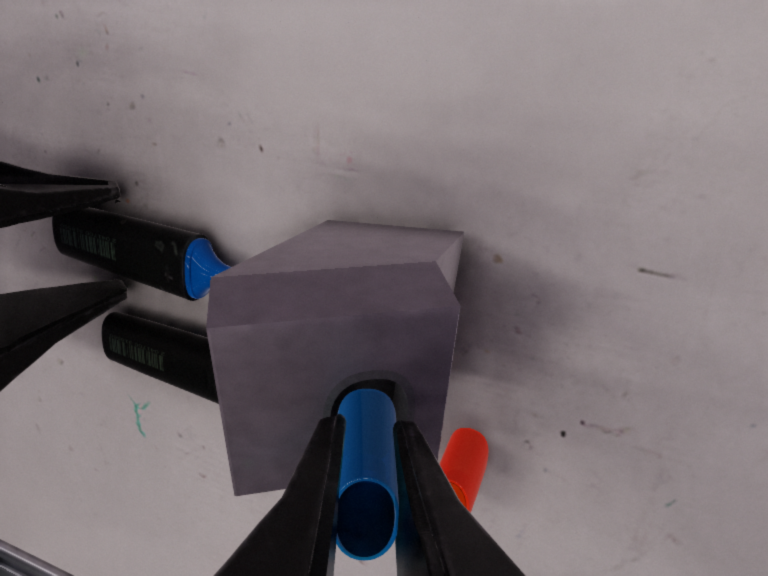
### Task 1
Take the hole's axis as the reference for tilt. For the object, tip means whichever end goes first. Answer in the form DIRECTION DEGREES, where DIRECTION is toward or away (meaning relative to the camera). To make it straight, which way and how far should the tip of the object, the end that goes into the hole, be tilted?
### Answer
toward 9
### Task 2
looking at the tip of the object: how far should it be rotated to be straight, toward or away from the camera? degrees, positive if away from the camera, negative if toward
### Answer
-9°
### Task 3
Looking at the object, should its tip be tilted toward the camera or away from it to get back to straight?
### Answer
toward
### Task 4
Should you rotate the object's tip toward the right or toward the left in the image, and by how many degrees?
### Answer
Toward the left, 9°
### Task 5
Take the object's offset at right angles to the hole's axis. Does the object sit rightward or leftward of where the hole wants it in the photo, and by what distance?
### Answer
Leftward, 1 mm
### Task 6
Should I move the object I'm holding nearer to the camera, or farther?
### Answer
I should move it farther.
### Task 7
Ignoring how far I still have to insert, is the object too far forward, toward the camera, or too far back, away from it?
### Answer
It's too far forward.
